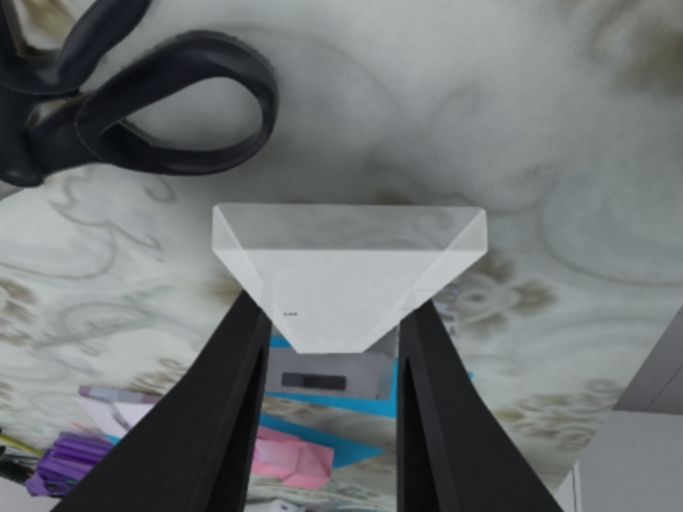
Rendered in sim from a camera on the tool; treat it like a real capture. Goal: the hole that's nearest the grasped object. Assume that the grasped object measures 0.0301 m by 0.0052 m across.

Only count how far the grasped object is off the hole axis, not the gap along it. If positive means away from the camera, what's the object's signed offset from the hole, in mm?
-5.3 mm

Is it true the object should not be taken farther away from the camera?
No

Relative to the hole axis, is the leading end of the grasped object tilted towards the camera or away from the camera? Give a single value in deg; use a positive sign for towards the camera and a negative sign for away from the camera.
-16.2

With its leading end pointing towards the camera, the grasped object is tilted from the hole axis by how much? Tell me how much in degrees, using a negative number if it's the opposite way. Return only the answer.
-16.2

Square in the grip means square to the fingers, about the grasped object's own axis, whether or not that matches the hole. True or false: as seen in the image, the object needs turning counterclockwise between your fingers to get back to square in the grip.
False

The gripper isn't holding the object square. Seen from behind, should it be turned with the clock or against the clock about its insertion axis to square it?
It should be turned with the clock.

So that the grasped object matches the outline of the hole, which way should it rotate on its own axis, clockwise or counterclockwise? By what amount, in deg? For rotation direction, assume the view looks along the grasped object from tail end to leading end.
clockwise, 5.2°

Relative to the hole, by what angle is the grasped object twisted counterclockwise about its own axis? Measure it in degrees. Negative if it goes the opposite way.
5.2

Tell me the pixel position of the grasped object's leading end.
[330, 347]

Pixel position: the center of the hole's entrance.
[313, 381]

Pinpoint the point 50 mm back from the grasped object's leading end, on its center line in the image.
[332, 338]

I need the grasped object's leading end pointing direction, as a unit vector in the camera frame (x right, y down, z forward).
[-0.10, 0.15, 0.98]

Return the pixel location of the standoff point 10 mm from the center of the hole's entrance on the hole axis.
[306, 380]

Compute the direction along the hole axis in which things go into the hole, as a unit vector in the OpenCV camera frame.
[0.18, 0.19, 0.97]

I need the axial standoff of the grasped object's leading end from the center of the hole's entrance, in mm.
5.2 mm

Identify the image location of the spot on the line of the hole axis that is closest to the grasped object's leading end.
[310, 380]

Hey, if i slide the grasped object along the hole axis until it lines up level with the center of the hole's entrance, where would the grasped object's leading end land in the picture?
[333, 348]
